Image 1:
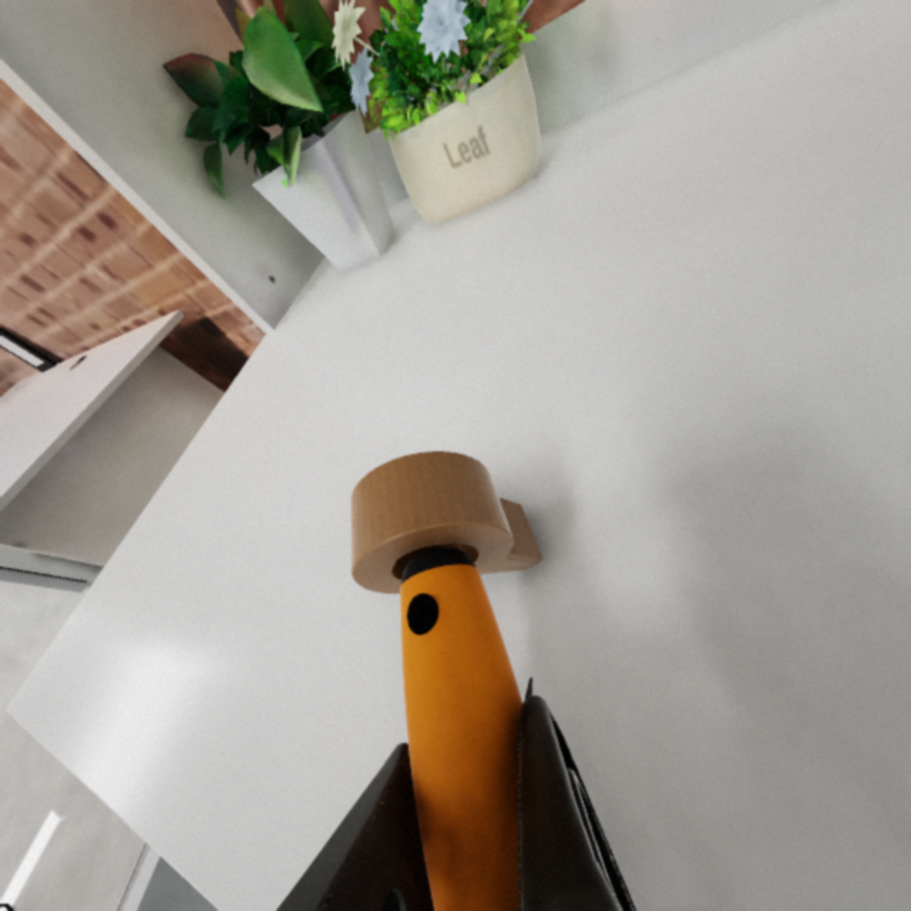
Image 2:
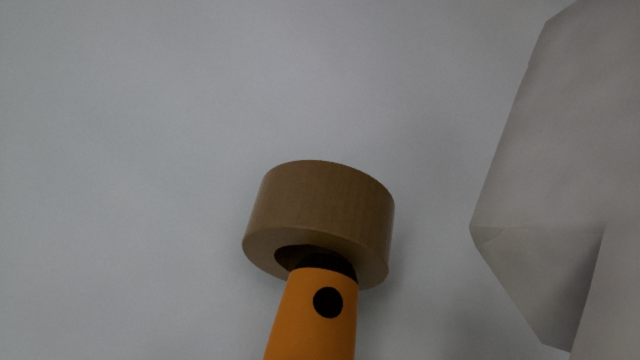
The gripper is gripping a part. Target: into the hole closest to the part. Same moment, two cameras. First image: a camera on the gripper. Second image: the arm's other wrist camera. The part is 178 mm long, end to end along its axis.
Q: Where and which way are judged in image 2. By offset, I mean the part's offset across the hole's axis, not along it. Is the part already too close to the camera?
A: Yes
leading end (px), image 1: (436, 559)
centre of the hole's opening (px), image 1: (436, 564)
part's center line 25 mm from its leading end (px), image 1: (454, 657)
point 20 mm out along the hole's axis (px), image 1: (449, 634)
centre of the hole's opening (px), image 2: (313, 263)
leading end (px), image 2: (327, 263)
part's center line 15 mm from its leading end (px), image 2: (318, 309)
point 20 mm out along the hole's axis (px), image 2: (301, 322)
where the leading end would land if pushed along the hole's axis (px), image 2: (328, 259)
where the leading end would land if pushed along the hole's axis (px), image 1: (435, 555)
